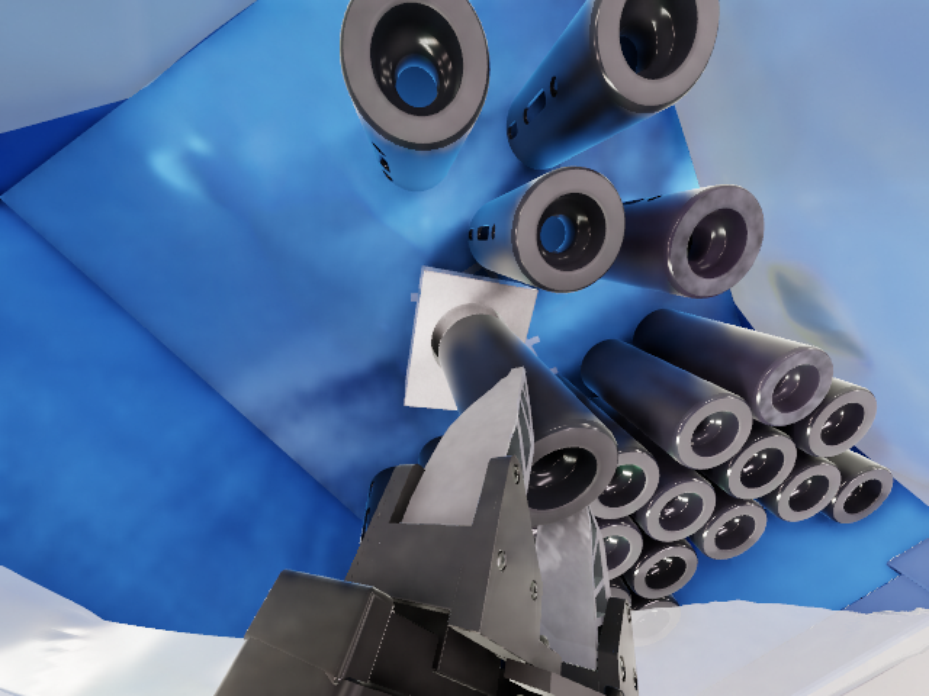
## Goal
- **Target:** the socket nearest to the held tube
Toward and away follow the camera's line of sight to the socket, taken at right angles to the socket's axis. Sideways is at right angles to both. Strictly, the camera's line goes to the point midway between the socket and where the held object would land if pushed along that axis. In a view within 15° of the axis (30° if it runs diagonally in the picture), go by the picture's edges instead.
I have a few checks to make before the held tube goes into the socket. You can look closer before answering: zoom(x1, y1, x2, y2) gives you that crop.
zoom(360, 250, 690, 580)
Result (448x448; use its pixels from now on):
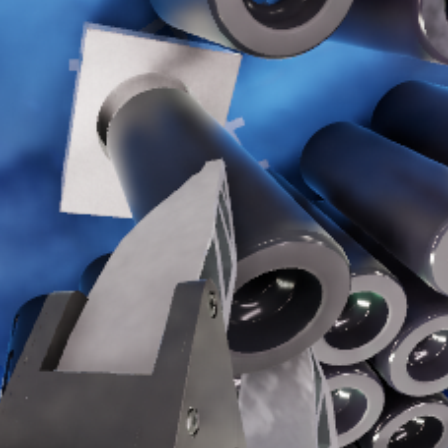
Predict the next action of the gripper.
Tilt the held tube's rear end 9° toward the viewer, pivoting on its leading end. Shift the held tube 3 mm toward the viewer. Then guide it straight in.
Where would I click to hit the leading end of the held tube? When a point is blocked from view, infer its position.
(157, 135)
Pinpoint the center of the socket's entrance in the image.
(151, 126)
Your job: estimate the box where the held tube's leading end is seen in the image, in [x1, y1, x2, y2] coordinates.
[106, 86, 206, 180]
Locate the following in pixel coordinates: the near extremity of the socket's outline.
(123, 81)
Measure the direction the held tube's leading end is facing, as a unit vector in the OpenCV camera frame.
[-0.24, -0.43, 0.87]
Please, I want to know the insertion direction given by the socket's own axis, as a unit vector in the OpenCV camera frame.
[-0.16, -0.31, 0.94]
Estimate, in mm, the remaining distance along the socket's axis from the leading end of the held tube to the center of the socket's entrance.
Hard to tell at this size: about 1 to 24 mm. A closer look would help.
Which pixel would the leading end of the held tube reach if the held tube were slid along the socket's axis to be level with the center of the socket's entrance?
(155, 131)
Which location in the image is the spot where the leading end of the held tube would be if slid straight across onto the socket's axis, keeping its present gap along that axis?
(153, 131)
